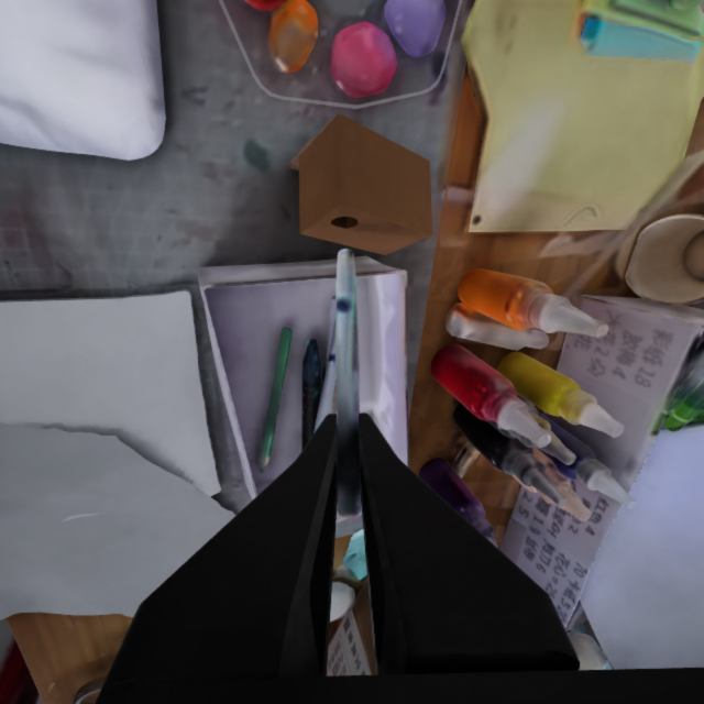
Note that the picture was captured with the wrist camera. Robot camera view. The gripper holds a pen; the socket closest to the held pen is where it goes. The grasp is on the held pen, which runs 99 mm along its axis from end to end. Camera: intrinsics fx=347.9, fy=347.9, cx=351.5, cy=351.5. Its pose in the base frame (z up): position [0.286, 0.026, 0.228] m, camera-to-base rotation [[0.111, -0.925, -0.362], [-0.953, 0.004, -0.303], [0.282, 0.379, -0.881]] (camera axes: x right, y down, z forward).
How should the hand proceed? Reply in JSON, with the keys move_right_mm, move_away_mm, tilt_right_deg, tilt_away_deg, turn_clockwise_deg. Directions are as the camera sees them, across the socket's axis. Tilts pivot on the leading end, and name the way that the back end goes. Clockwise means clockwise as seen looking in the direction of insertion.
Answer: {"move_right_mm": -0.1, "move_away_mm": 0.2, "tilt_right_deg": 0, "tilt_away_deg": 15, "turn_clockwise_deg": 0}
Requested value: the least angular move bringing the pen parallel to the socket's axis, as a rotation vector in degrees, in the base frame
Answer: [2, -14, 4]
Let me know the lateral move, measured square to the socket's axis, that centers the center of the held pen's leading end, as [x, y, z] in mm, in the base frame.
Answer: [-0.1, 0.0, -0.2]
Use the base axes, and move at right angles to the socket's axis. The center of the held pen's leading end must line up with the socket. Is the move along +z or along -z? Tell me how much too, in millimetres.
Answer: -z, 0.2 mm
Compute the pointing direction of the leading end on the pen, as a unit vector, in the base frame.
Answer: [0.76, -0.08, -0.64]
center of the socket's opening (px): x=344, y=222
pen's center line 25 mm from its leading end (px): x=346, y=307
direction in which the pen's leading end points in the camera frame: [-0.02, -0.95, 0.31]
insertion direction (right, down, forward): [-0.03, -1.00, 0.07]
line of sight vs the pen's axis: 56°
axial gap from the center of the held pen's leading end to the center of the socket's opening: 12.0 mm
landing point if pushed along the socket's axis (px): x=344, y=222
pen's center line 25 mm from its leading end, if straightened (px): x=347, y=312
